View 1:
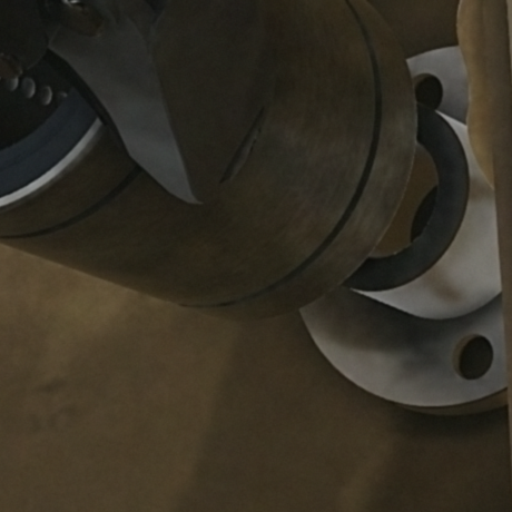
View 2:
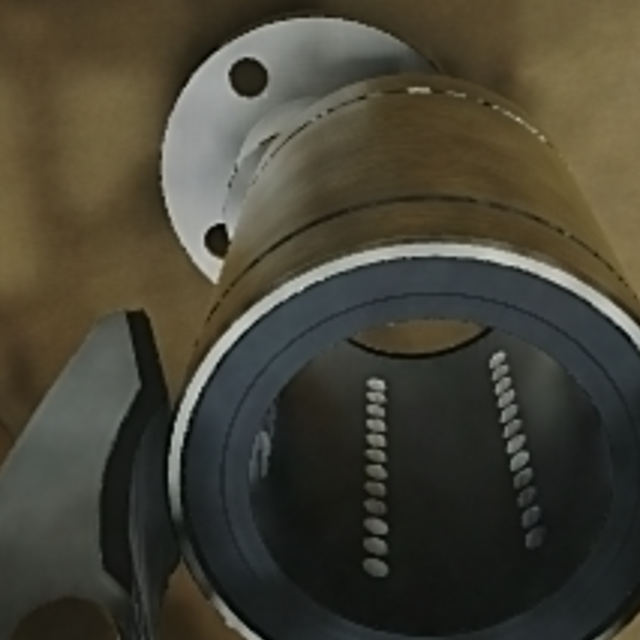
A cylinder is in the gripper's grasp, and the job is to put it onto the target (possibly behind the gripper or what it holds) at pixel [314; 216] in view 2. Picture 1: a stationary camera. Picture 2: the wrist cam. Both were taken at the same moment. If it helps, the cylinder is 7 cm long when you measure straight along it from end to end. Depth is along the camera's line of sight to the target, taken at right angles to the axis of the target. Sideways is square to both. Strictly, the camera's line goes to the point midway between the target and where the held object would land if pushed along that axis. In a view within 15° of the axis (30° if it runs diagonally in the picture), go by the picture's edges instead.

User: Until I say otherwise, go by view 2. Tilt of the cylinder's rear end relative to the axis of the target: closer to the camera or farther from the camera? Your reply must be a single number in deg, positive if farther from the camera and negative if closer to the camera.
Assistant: -1
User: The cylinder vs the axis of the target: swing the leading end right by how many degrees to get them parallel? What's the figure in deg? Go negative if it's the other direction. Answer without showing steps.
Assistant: 0
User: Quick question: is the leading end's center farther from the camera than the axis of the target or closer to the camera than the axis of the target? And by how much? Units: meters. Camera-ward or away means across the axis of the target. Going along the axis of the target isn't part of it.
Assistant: 0.000 m
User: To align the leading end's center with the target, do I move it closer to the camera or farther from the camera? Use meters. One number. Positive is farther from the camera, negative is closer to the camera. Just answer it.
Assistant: 0.000
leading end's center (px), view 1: (262, 145)
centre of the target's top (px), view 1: (380, 194)
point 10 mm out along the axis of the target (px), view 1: (345, 178)
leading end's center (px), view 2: (412, 244)
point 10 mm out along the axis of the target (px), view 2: (310, 238)
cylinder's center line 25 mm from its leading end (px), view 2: (417, 308)
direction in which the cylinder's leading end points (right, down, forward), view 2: [0.00, -0.39, 0.92]
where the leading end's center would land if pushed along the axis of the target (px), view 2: (410, 221)
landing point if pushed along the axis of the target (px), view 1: (298, 162)
